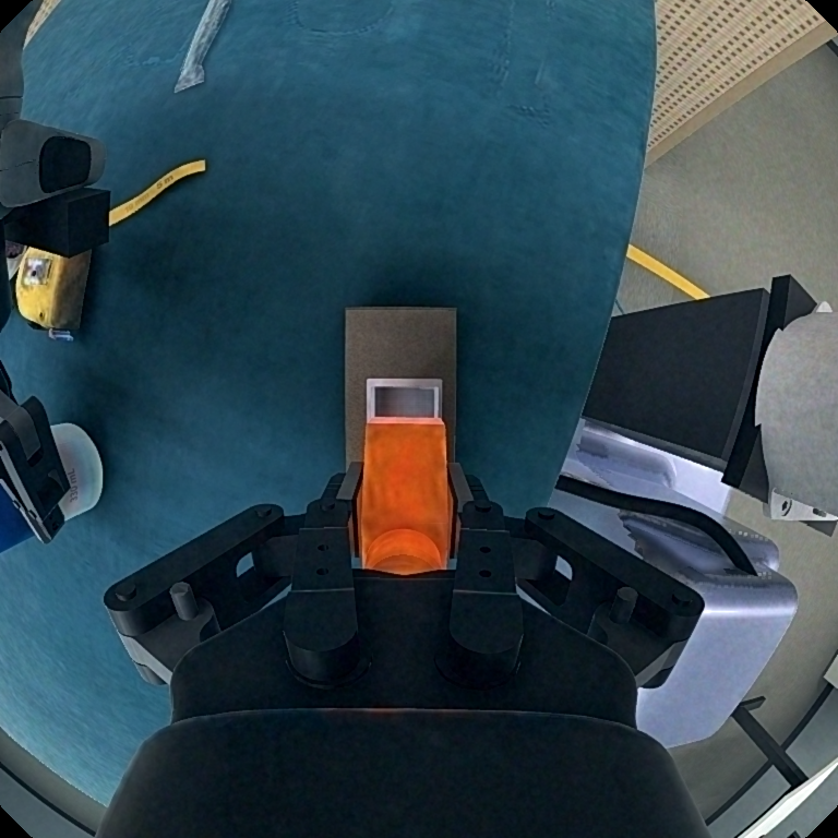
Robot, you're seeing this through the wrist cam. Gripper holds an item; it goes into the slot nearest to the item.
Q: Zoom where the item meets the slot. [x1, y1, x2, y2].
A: [230, 310, 510, 590]
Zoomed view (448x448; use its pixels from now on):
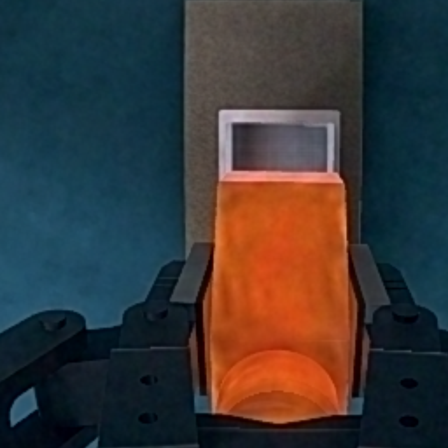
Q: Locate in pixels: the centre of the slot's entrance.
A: x=279, y=231
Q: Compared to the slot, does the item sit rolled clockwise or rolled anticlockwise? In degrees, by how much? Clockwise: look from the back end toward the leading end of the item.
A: 0 degrees
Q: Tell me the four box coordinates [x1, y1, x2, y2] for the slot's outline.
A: [225, 122, 333, 331]
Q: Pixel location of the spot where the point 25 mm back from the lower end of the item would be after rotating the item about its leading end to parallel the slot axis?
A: x=280, y=315
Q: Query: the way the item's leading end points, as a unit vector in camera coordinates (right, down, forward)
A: [-0.03, -0.12, 0.99]
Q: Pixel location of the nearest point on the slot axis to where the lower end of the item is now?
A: x=279, y=241
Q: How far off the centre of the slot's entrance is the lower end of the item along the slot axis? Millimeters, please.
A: Can't tell exactly when looking along the axis: roughly 3 to 23 mm. A side view would settle it.
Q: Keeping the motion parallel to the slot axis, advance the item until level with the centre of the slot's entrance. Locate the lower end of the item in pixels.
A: x=280, y=270
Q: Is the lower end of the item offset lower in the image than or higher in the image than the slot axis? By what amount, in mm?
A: 12 mm lower
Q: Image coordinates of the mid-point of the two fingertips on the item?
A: x=280, y=290
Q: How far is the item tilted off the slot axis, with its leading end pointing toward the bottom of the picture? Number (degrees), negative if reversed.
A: 0
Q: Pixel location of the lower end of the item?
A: x=280, y=283
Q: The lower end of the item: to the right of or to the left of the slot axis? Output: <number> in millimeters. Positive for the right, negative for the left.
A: 0
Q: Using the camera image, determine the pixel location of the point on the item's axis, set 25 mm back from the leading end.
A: x=280, y=314
